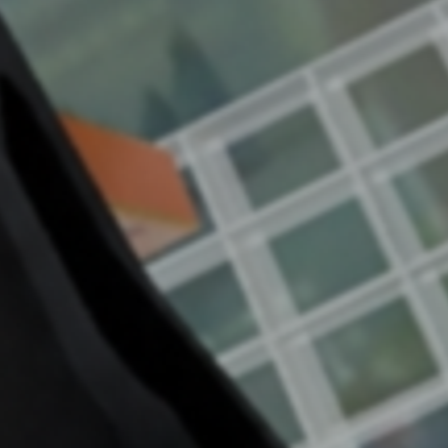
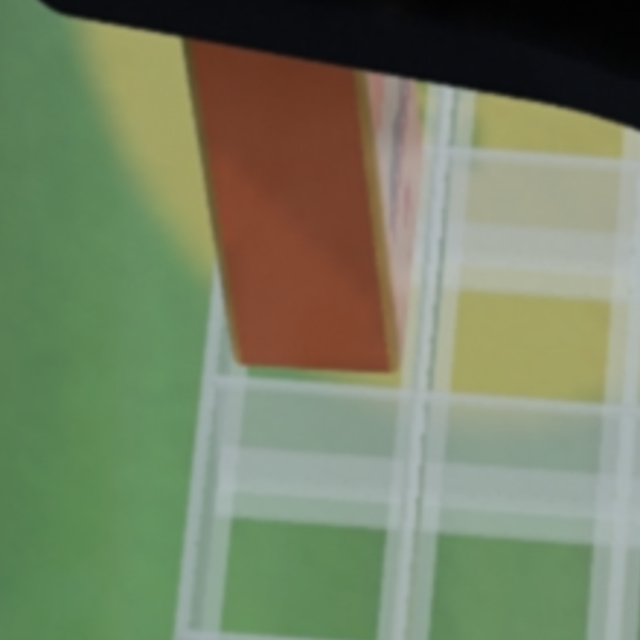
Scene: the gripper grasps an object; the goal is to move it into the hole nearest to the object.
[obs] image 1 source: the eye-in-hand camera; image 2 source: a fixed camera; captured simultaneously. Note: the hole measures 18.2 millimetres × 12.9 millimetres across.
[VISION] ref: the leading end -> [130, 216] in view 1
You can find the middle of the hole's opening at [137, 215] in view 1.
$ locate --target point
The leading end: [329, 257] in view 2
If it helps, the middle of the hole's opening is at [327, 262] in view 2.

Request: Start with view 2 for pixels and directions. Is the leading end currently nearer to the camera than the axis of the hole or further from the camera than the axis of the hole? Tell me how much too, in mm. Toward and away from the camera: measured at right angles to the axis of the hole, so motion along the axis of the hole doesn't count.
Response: 1 mm nearer
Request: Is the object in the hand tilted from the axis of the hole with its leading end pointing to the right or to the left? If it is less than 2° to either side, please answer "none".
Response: right
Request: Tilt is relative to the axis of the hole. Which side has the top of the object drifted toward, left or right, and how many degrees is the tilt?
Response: Left, 4.1°
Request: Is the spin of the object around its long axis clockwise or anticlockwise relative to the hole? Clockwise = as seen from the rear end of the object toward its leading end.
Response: clockwise
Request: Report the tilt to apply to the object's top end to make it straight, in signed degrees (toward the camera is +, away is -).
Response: -4.1°
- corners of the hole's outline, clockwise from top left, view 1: [60, 200], [176, 139], [216, 230], [97, 292]
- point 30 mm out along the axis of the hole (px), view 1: [64, 199]
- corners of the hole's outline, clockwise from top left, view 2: [241, 143], [432, 154], [416, 384], [220, 372]
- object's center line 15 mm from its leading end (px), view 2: [314, 148]
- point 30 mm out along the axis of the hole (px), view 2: [332, 8]
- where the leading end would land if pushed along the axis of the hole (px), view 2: [328, 269]
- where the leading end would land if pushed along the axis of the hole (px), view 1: [134, 217]
